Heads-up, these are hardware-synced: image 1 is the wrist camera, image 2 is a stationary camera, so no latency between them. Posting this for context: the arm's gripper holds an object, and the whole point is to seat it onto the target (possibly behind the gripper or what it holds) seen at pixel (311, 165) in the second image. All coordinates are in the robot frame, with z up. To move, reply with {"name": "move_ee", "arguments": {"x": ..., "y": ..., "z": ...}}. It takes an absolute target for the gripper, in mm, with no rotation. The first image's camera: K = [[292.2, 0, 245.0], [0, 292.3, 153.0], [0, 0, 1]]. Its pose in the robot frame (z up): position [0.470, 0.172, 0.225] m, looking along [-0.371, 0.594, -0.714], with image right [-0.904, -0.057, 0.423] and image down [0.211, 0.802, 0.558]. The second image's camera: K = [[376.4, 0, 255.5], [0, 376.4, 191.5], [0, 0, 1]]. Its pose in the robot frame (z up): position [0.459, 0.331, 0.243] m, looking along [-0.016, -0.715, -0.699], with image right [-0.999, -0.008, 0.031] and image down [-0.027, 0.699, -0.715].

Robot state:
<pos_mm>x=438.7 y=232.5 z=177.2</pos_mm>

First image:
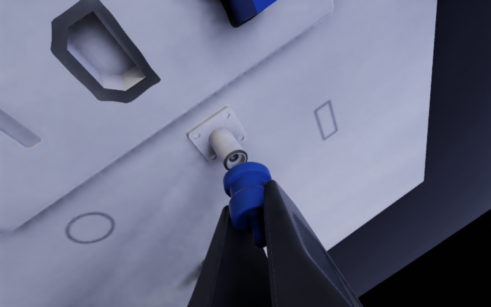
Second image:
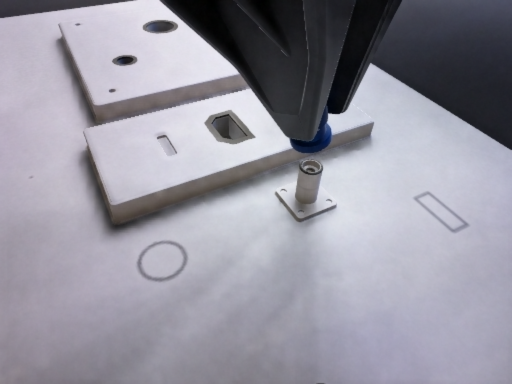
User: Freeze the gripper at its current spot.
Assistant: {"name": "move_ee", "arguments": {"x": 438.7, "y": 232.5, "z": 177.2}}

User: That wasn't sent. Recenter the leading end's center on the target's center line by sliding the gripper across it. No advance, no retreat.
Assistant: {"name": "move_ee", "arguments": {"x": 437.4, "y": 234.2, "z": 177.2}}
